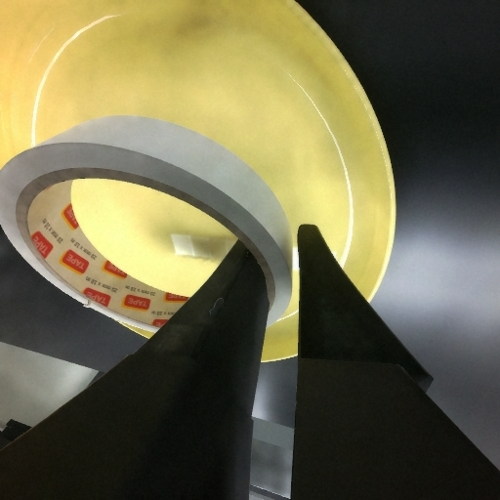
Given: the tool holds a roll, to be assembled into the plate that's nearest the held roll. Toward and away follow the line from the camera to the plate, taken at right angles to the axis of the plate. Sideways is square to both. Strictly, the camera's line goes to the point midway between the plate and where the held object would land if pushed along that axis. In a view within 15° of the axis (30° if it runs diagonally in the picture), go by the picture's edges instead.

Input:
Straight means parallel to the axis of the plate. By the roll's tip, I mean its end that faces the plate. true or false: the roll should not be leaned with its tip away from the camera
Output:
false
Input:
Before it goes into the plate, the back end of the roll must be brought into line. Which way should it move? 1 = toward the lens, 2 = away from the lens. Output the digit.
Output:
1
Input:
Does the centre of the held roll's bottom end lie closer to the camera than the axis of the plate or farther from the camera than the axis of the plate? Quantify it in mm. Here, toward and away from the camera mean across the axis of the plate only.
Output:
Closer, 15 mm
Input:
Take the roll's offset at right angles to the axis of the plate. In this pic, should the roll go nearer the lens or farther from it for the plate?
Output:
Farther
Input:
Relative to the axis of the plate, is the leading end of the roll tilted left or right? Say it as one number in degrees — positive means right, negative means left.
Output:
-12
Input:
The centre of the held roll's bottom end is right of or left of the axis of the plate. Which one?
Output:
Right
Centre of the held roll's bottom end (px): (175, 246)
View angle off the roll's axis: 52 deg
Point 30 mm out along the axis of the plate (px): (124, 293)
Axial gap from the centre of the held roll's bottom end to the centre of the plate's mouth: 10 mm
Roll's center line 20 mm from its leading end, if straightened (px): (144, 280)
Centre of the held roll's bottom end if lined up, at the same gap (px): (155, 261)
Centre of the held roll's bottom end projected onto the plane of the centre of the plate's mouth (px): (187, 233)
